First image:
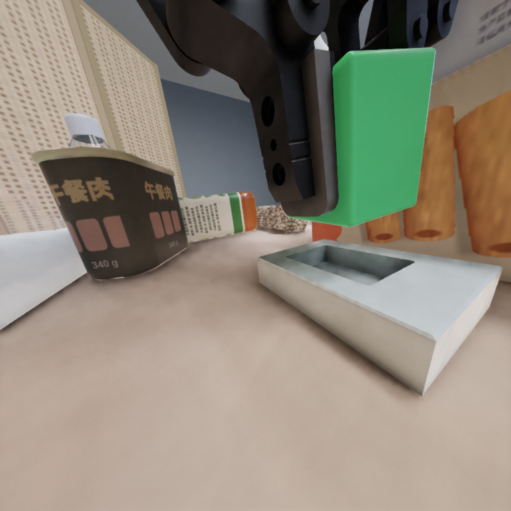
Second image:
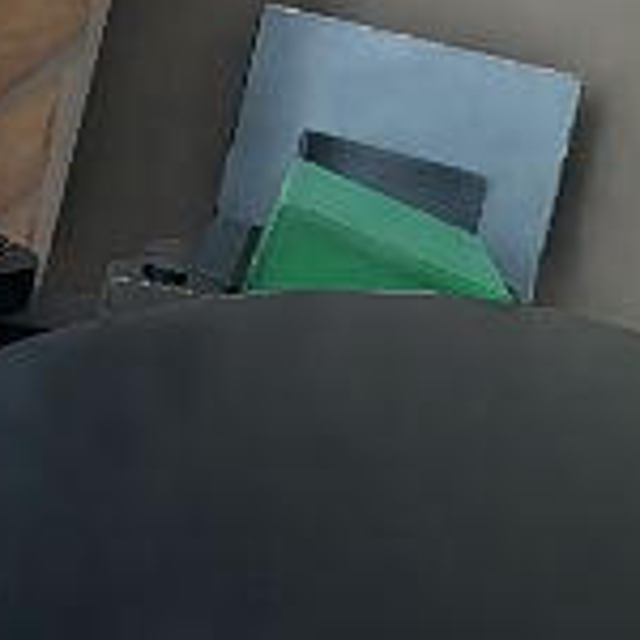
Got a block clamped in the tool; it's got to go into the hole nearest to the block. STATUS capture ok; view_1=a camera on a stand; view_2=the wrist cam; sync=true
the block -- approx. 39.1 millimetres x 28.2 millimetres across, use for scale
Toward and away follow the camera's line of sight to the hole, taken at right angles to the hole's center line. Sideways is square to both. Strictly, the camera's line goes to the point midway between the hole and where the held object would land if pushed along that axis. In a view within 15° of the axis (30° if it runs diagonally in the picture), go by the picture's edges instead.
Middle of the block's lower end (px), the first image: (338, 213)
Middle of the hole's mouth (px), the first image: (340, 258)
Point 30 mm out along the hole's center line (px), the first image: (343, 184)
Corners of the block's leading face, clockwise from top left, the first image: (286, 218), (332, 205), (417, 206), (351, 229)
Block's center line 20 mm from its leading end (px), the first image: (337, 160)
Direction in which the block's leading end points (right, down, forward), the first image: [0.21, 0.91, 0.36]
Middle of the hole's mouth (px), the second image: (365, 278)
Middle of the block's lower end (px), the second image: (333, 322)
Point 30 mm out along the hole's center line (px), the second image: (341, 324)
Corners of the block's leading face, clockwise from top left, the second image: (295, 154), (482, 235), (371, 489), (187, 408)
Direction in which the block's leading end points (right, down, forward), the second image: [0.04, -0.03, 1.00]
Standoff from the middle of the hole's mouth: 0.019 m
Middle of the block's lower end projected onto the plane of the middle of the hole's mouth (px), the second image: (349, 293)
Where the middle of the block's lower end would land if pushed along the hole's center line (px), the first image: (337, 256)
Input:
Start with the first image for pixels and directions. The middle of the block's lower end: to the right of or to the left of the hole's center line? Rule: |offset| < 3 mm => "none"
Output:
none
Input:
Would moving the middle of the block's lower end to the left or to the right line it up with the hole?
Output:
Right
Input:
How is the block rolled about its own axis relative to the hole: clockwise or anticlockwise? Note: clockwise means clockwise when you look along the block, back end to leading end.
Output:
Clockwise
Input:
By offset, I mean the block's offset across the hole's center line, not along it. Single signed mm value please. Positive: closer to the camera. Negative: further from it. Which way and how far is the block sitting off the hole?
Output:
-3
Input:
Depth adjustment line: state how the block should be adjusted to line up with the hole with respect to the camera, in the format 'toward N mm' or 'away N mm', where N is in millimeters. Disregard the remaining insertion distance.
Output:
toward 3 mm
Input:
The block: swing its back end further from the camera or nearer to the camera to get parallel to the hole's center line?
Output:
Further
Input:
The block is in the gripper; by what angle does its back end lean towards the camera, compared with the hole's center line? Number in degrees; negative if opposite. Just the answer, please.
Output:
6
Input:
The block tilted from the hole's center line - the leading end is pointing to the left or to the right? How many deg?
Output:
4° right
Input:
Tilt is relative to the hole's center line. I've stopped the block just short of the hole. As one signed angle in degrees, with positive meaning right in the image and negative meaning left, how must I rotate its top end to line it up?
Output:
4°
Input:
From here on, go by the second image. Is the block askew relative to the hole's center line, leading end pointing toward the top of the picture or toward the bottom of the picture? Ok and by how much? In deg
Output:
1° up
